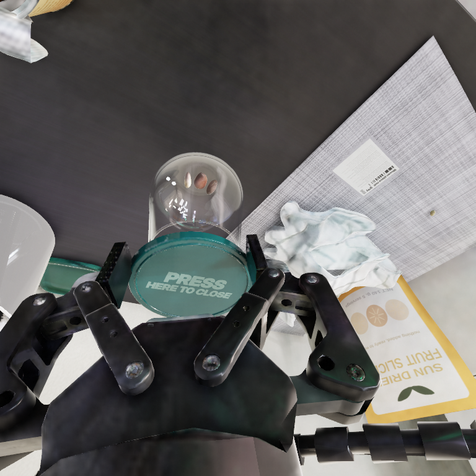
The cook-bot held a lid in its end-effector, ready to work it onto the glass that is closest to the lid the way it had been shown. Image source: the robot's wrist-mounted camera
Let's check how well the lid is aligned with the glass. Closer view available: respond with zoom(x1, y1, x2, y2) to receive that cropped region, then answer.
zoom(90, 160, 270, 340)
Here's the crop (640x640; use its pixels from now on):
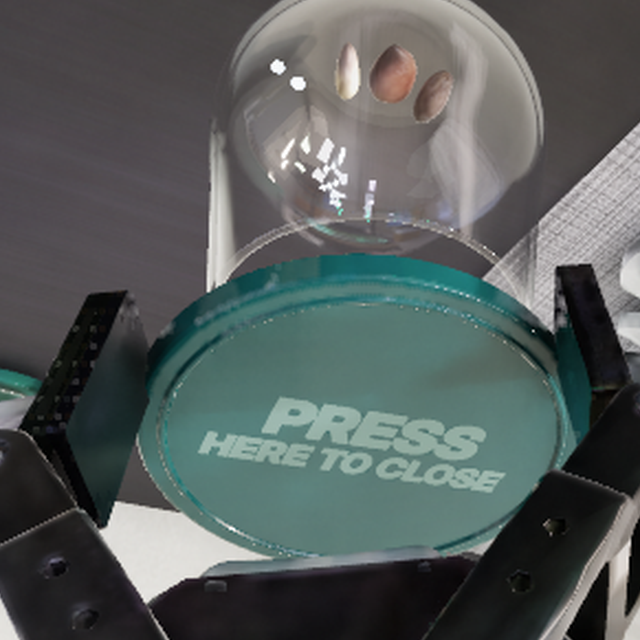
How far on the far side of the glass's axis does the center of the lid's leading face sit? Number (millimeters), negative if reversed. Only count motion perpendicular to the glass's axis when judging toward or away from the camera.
-0.4
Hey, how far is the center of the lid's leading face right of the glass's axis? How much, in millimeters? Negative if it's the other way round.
-0.5
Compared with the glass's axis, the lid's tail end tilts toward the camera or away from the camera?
toward
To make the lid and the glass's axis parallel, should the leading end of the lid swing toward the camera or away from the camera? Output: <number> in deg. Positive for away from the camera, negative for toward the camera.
-6
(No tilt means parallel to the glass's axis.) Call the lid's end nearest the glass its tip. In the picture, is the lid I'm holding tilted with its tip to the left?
Yes
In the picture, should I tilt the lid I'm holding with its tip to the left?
No
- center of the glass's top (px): (372, 333)
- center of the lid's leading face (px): (364, 421)
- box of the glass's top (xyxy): [203, 213, 531, 427]
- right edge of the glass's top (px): (532, 342)
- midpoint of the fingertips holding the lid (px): (355, 292)
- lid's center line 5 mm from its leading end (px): (364, 440)
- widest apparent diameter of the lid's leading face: 440 px
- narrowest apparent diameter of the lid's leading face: 293 px
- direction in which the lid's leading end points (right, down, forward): [-0.11, -0.64, 0.76]
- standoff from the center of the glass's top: 23.9 mm
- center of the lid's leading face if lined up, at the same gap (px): (367, 422)
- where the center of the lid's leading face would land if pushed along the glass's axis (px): (370, 332)
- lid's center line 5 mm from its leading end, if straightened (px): (363, 441)
